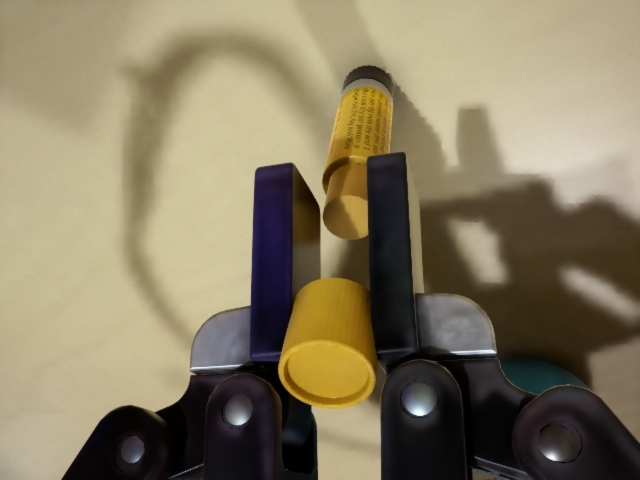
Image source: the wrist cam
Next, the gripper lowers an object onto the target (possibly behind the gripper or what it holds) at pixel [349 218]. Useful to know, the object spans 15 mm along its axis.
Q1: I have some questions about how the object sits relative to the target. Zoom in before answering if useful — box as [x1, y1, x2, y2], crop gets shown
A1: [230, 160, 510, 440]
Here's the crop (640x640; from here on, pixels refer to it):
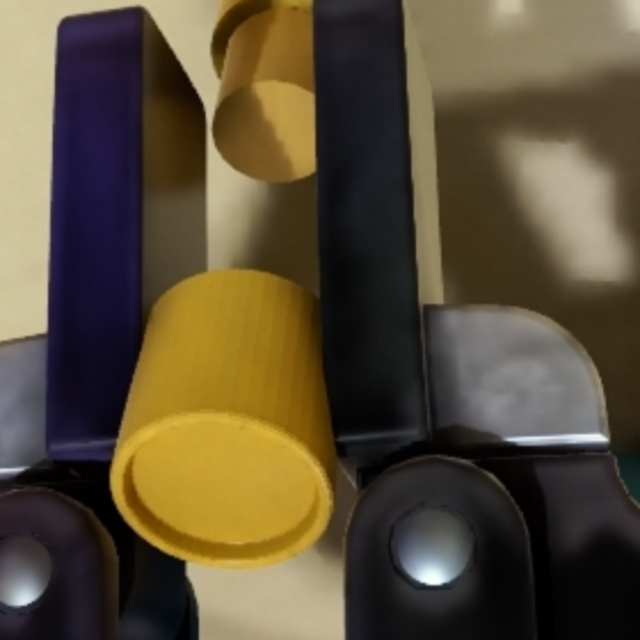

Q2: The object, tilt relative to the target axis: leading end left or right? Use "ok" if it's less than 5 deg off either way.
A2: ok

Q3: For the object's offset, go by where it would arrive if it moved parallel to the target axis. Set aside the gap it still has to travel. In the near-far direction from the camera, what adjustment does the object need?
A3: Move it farther from the camera.

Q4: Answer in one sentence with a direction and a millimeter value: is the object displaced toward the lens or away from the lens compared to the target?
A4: It is displaced 2.4 mm toward the lens.

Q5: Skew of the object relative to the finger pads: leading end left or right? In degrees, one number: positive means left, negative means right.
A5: 0

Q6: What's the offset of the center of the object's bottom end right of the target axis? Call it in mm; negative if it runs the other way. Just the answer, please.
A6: 0.2
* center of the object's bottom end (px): (245, 344)
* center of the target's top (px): (273, 132)
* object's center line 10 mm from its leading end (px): (229, 440)
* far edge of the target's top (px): (266, 182)
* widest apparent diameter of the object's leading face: 203 px
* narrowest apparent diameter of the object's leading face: 149 px
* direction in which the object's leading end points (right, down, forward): [0.13, -0.59, 0.80]
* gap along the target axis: 30.9 mm
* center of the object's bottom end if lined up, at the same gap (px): (239, 366)
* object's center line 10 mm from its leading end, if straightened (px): (231, 442)
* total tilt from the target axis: 1 deg
